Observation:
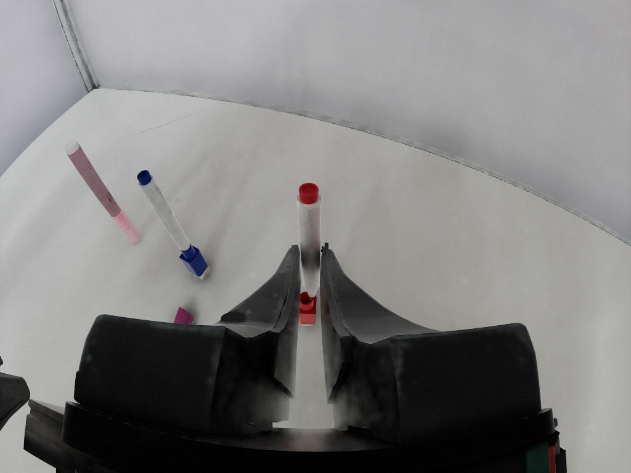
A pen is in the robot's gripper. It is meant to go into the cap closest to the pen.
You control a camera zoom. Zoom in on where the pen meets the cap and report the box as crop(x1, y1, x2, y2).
crop(270, 230, 370, 330)
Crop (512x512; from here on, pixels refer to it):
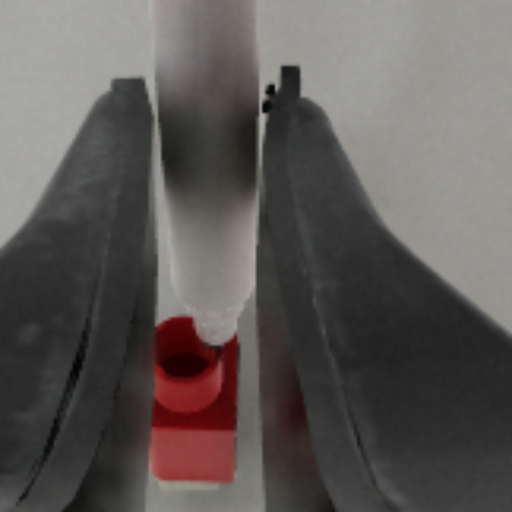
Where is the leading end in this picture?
[215, 341]
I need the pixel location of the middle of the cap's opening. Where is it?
[183, 349]
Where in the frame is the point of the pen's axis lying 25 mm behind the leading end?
[212, 232]
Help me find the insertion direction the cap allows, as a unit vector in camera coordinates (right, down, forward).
[-0.01, 0.56, 0.83]
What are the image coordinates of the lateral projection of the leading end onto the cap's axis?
[183, 345]
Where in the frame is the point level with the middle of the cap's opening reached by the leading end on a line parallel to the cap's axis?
[215, 345]
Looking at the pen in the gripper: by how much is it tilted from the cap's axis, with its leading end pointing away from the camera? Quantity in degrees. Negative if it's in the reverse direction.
-5
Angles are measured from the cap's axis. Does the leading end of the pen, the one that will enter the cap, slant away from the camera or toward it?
toward
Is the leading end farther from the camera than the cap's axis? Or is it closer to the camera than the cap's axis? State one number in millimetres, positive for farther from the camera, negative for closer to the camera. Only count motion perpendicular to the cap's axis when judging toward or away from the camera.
0.3
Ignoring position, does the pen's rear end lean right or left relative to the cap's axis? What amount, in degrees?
1 degree left
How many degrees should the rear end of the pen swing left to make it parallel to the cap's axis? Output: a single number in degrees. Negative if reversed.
-1
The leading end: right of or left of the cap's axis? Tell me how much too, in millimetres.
3.8 mm right
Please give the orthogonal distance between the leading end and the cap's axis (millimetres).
3.8
